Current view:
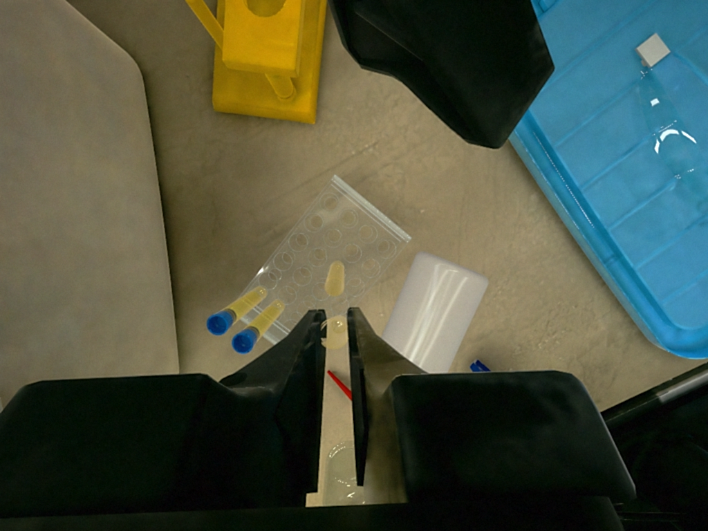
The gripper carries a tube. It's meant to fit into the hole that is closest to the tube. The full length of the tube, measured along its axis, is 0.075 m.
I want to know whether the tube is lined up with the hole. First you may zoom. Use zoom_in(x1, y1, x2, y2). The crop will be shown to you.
zoom_in(260, 230, 390, 360)
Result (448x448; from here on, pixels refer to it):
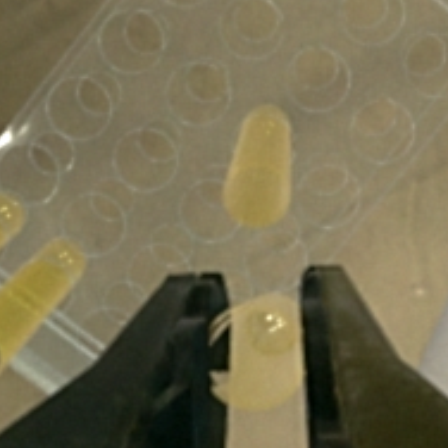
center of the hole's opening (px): (275, 261)
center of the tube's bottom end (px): (273, 325)
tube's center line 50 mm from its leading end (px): (263, 343)
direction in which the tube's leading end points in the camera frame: [-0.01, 0.13, 0.99]
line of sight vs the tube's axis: 3°
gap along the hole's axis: 51 mm
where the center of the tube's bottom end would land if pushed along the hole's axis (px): (278, 250)
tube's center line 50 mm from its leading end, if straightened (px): (267, 444)
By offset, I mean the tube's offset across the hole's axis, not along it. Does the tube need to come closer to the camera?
No.
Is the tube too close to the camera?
Yes.
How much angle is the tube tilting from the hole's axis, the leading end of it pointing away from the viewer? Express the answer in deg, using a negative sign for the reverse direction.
+16
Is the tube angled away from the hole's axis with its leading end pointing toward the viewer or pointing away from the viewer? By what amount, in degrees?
away, 16°
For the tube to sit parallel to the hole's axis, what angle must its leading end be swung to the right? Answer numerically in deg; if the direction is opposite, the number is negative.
-2
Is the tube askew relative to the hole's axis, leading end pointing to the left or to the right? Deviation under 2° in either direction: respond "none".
none
